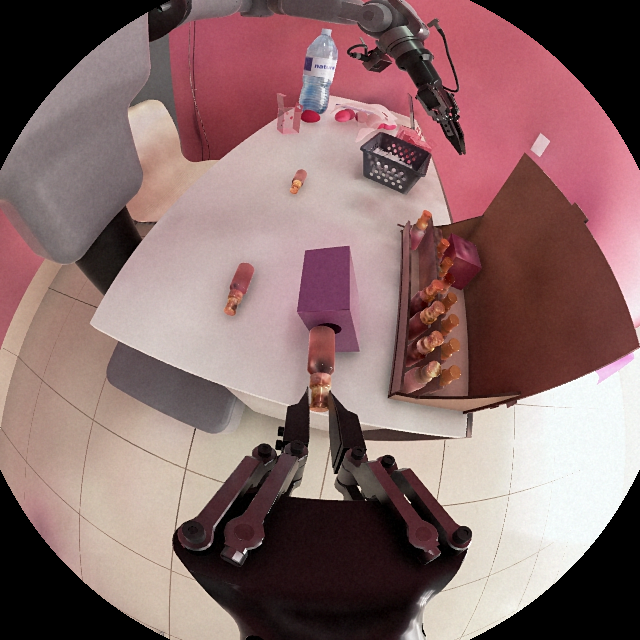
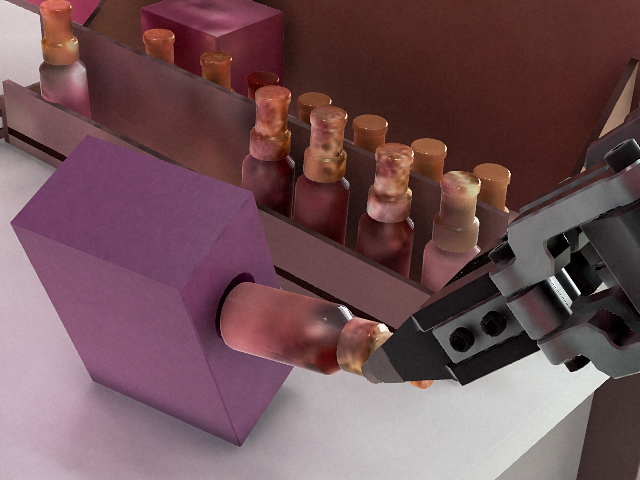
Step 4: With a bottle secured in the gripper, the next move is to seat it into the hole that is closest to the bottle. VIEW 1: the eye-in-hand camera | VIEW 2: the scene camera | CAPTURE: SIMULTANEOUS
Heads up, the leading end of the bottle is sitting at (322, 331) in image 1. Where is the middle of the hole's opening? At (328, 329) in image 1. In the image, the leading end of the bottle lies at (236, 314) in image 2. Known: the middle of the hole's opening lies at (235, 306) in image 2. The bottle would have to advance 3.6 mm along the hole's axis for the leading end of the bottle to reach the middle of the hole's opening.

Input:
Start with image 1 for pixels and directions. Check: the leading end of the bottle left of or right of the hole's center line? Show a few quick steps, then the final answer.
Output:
Leading end at (322, 331), hole at (328, 329)
Gap along the axis ≈ 3.6 mm
Pushed straight in, it lands at (322, 327)
Its miss has a component of 6.2 px left
Scale that way ≈ 1.33 px/mm
Offset = 6.2 / 1.33 = 4.7 mm
=> left
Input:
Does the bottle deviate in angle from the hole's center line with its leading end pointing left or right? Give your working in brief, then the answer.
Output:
Leading end at (322, 331)
50 mm back along its center line: (319, 396)
If it were straight, that would be at (317, 398)
The difference has a component of 2.0 px right
At about 1.52 px/mm, that's 2.0 / 1.52 = 1.3 mm
Its back end leans asin(1.3 / 50) = 1° that way, so its leading end points left
=> left
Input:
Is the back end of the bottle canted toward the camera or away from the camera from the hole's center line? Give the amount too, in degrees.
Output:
8° toward
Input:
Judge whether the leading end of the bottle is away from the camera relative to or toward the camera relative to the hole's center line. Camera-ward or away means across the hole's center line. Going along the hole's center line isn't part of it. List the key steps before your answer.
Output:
Image 1: leading end at (322, 331), hole at (328, 329)
Image 2: leading end at (236, 314), hole at (235, 306)
Let g be the gap along the axis, d the offset away from image 1's camera, and s the offset to the right in image 1
s ≈ -4.7 mm
In image 1 it looks 2.2 mm out along the axis: 0.9 g + 0.43 d + 0.01 s = 2.2
In image 2 it looks 1.9 mm across the axis (down is positive): 0.67 d - 0.74 s = 1.9
Solving: g = 3.6 mm, d = -2.4 mm
=> toward
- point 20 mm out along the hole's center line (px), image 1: (327, 353)
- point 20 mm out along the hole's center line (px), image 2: (297, 330)
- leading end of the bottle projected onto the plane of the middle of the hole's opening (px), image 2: (225, 309)
